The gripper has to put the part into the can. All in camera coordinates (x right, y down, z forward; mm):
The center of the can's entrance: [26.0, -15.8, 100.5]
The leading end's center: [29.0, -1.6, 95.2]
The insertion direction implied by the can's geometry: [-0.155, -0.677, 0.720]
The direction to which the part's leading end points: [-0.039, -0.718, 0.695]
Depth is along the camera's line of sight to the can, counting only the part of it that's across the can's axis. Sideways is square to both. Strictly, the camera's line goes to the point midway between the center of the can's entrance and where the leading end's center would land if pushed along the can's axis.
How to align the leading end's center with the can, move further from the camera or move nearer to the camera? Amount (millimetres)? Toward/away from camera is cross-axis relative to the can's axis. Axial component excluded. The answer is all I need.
6 mm nearer
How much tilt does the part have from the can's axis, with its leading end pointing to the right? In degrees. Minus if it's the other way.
7
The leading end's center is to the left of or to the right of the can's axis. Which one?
Left
